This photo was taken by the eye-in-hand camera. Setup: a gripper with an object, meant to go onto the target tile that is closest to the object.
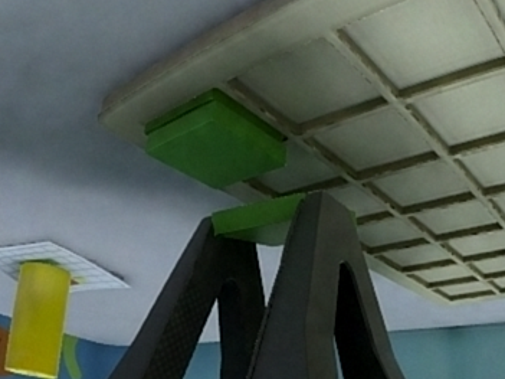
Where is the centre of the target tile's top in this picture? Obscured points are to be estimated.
(214, 159)

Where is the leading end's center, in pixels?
(285, 211)

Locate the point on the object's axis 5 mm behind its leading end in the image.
(286, 232)

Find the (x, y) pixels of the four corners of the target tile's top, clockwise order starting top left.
(142, 153), (212, 119), (287, 166), (215, 190)

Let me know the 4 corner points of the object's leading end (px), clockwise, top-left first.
(210, 212), (304, 191), (356, 211), (271, 227)

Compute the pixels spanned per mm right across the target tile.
4.1

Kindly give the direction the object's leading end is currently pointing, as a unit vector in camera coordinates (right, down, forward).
[-0.07, -0.98, 0.17]

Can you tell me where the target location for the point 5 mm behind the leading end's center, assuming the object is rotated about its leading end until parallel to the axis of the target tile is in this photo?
(284, 231)

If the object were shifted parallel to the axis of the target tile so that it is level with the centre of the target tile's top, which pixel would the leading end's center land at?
(288, 168)

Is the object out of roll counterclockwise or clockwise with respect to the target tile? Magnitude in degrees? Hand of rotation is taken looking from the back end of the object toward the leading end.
7 degrees clockwise

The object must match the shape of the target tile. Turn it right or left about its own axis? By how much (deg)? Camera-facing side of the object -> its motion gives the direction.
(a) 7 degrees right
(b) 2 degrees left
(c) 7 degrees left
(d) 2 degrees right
c

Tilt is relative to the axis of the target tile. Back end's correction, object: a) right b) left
b

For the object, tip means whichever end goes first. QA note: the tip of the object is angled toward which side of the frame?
Left

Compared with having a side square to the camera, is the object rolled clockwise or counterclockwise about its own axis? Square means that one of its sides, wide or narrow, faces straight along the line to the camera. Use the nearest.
Counterclockwise

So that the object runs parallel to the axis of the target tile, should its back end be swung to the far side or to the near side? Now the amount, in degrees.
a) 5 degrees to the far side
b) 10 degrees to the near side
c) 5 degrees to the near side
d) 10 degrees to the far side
b

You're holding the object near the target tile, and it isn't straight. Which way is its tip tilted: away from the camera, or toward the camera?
toward

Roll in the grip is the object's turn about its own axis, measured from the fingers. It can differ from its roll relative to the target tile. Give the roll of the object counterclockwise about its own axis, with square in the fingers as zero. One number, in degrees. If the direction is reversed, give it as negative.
-2

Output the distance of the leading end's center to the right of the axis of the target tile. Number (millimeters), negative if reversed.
18.3

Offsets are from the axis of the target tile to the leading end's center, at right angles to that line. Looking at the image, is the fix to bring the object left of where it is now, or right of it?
The fix is to bring it left.
